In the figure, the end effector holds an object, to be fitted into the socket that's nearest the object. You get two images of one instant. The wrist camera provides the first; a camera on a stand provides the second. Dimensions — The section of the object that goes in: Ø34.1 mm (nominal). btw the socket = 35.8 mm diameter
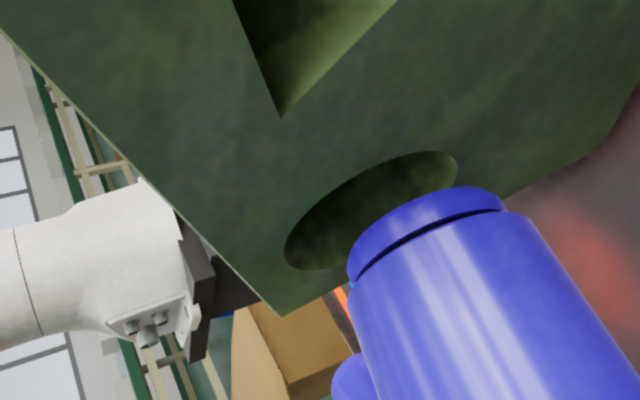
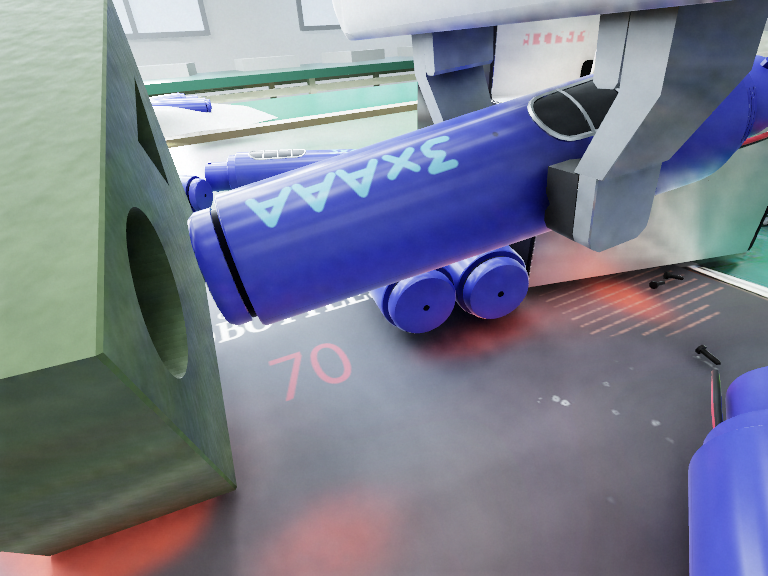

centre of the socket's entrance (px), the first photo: [372, 216]
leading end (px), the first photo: [418, 229]
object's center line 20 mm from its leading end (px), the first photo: [474, 339]
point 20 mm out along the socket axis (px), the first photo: [428, 310]
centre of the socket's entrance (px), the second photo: [161, 293]
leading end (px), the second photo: [207, 273]
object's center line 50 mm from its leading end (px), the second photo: [401, 209]
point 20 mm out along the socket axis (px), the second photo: [259, 272]
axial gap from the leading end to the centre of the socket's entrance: 8.7 mm
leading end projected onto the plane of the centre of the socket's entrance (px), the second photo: [166, 282]
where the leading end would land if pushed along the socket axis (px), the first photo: [392, 189]
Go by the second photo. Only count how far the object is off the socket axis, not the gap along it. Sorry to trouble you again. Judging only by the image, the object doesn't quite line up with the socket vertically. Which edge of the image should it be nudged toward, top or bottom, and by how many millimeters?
Bottom, 2.2 mm
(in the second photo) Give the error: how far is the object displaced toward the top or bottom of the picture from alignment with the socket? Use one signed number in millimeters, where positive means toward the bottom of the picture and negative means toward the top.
-2.2 mm
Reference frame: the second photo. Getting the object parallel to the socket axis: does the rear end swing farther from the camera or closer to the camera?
farther
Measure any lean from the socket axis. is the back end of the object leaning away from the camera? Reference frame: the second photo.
no
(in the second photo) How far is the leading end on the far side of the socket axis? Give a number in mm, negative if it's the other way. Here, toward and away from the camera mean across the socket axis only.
7.8
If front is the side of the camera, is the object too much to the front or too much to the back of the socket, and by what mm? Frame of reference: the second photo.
Too much to the back, 7.8 mm.
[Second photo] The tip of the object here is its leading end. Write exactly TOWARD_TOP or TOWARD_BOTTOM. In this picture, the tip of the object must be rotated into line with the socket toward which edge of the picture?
TOWARD_TOP
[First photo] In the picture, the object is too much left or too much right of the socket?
Too much right
